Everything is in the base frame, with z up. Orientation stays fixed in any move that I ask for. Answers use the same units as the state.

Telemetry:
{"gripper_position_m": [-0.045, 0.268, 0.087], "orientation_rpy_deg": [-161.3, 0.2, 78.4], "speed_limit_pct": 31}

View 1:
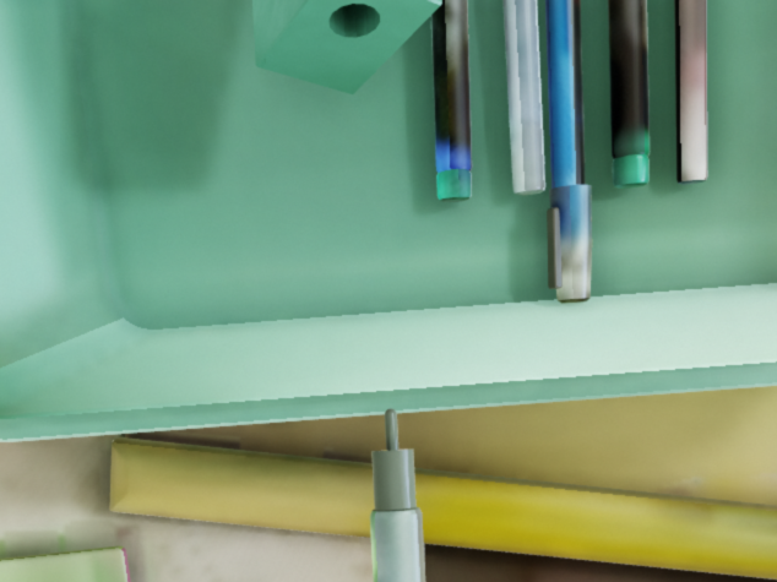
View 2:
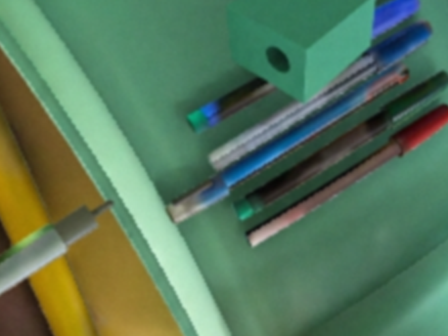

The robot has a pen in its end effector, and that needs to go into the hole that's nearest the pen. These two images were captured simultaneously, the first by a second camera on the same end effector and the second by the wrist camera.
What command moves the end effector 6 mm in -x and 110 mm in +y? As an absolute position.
[-0.051, 0.378, 0.087]
